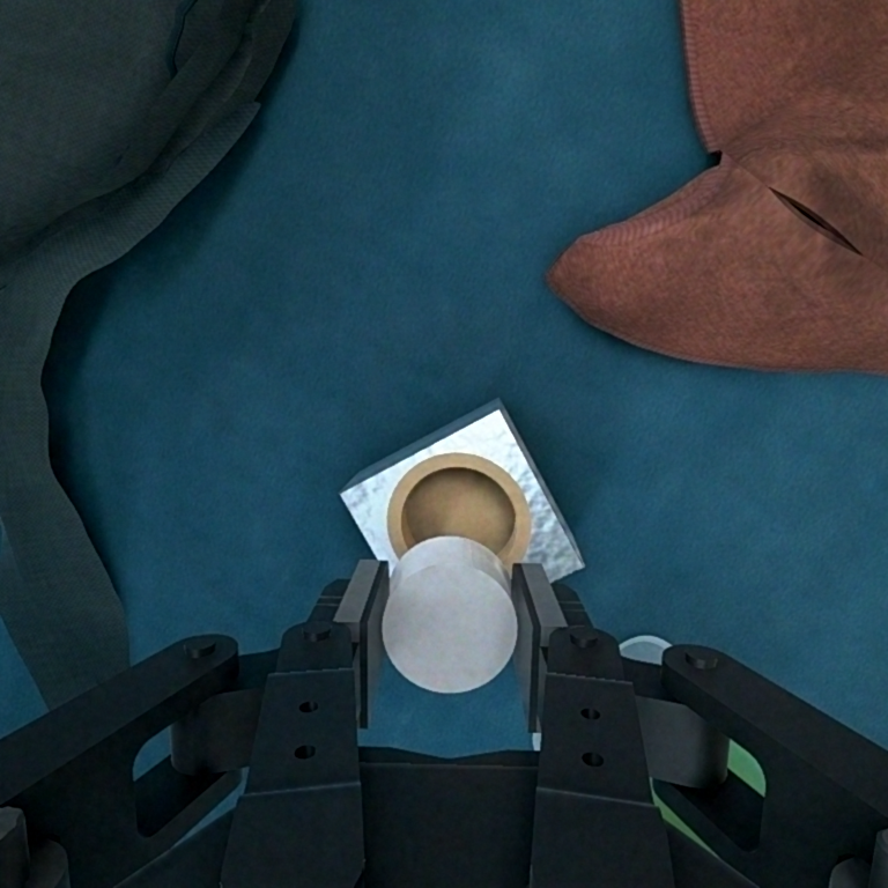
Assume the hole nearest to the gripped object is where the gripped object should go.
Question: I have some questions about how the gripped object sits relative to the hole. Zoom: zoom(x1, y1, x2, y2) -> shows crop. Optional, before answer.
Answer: zoom(270, 360, 640, 730)
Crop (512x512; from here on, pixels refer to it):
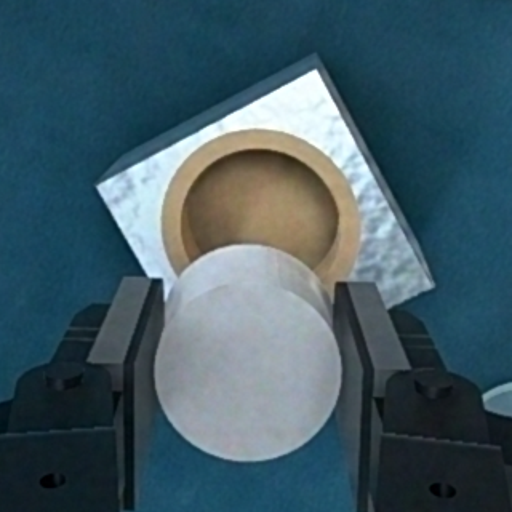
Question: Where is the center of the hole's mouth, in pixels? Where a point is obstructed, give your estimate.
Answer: [260, 228]
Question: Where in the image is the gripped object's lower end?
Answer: [249, 332]
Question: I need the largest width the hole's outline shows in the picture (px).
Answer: 162
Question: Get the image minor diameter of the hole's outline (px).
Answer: 155
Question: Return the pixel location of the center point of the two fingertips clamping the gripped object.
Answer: [248, 346]
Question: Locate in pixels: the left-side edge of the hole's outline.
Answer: [179, 213]
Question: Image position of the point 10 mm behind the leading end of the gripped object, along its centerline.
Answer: [248, 353]
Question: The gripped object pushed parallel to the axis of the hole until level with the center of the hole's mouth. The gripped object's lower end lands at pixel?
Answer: [256, 285]
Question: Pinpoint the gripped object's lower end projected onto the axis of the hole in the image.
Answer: [252, 267]
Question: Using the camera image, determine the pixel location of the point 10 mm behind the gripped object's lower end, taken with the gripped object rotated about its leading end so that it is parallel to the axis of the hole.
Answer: [245, 356]
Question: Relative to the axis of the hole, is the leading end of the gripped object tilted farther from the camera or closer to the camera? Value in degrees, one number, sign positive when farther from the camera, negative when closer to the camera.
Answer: 4.2
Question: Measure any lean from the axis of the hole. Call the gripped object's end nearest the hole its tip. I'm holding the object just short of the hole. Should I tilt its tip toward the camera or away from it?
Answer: Toward the camera.
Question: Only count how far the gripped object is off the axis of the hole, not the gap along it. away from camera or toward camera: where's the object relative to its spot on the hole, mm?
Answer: away from camera, 12 mm
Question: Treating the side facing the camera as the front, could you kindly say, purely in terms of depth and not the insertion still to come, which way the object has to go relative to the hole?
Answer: Toward the front
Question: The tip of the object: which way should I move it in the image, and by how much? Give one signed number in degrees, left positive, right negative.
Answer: -2.5°
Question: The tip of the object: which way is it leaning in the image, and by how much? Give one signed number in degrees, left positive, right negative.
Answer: 2.5°
